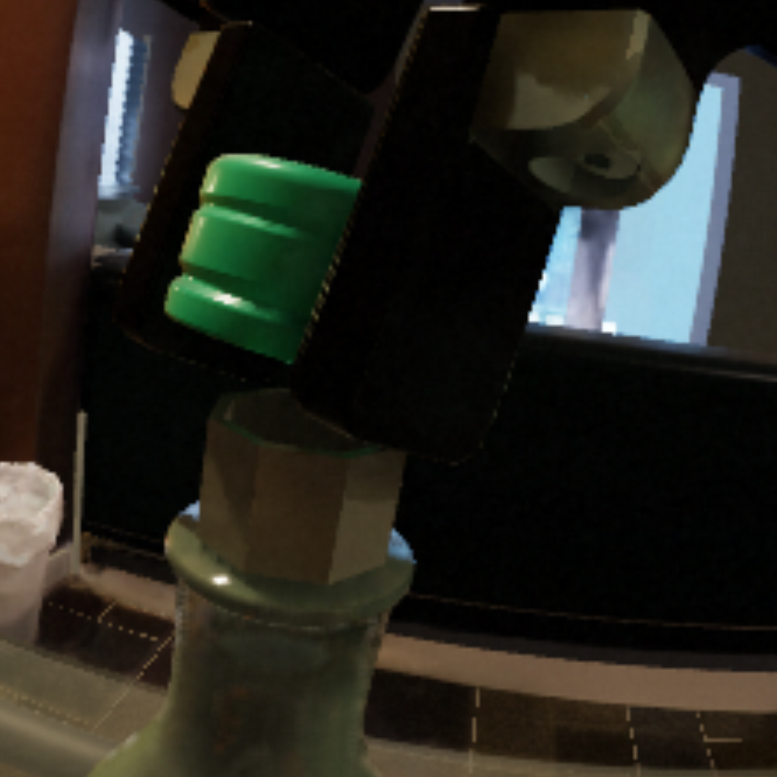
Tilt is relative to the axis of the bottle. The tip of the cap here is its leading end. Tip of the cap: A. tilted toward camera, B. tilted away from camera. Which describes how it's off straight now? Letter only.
A
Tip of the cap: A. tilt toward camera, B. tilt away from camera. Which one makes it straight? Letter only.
B
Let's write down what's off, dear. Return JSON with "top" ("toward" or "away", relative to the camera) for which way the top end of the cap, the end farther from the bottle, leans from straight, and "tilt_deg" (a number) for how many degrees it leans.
{"top": "away", "tilt_deg": 9}
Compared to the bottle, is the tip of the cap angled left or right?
Left.
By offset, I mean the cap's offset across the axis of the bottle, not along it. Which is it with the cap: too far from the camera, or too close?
Too far from the camera, 1.7 mm.
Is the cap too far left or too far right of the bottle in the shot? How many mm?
Left, 3.4 mm
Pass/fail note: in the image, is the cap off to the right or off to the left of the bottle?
Off to the left
